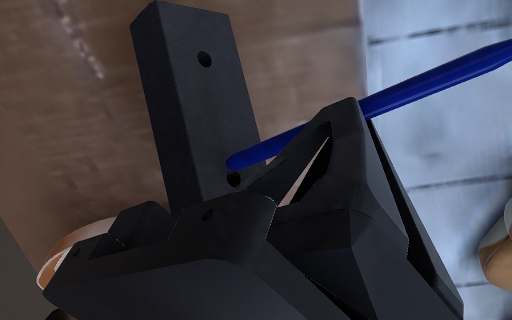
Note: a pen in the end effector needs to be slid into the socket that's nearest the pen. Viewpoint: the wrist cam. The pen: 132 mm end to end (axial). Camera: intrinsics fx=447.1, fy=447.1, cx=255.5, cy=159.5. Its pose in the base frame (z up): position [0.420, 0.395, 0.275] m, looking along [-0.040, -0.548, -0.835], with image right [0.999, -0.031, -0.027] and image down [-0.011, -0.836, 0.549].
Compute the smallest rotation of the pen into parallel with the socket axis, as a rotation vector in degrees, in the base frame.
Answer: [3, -6, 3]

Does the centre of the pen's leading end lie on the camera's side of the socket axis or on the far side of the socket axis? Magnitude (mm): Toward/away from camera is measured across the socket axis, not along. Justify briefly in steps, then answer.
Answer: Leading end at (230, 164), socket at (233, 178)
Gap along the axis ≈ 8.3 mm
Pushed straight in, it lands at (219, 169)
Its miss has a component of 9.9 px towards the camera
Scale that way ≈ 1.57 px/mm
Offset = 9.9 / 1.57 = 6.3 mm
Answer: Camera's side, 6.3 mm

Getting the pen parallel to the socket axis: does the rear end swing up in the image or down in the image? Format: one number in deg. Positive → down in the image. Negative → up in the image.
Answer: 0

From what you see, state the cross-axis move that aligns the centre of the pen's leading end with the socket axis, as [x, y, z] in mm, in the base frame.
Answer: [6.2, -6.5, -1.4]

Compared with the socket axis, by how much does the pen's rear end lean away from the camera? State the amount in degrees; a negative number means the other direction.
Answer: +7

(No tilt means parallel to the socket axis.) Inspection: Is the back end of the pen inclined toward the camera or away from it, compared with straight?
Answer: The back end is inclined 7° away from the camera.

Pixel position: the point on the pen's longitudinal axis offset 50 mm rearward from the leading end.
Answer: (321, 127)

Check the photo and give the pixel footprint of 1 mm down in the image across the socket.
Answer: 2.1

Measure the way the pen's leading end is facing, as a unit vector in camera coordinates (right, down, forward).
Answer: [-0.74, 0.30, 0.60]
